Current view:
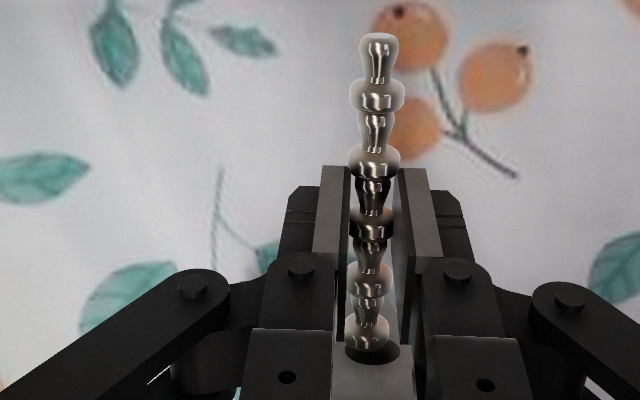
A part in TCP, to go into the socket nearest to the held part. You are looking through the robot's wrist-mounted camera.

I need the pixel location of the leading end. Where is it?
(365, 340)
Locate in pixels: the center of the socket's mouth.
(372, 350)
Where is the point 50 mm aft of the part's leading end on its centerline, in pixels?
(373, 161)
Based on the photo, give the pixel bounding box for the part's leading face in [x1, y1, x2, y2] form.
[342, 326, 388, 354]
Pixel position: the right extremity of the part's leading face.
(388, 341)
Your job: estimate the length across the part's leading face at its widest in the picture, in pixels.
46 px
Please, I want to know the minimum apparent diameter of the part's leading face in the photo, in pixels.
28 px
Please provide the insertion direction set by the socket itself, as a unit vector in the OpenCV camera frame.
[0.01, 0.95, 0.32]
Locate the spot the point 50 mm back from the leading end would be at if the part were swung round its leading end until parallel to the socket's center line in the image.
(368, 152)
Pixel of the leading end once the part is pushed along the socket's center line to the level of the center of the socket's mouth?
(365, 353)
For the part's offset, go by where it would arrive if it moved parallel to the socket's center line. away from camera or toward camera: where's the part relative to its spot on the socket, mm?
toward camera, 1.6 mm
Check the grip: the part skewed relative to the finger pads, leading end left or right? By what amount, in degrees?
0 deg
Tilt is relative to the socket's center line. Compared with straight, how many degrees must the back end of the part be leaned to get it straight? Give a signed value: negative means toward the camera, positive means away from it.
+7°
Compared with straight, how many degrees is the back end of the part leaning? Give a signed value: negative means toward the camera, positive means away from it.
-7°
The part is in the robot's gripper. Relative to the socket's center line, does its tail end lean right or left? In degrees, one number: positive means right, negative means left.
1
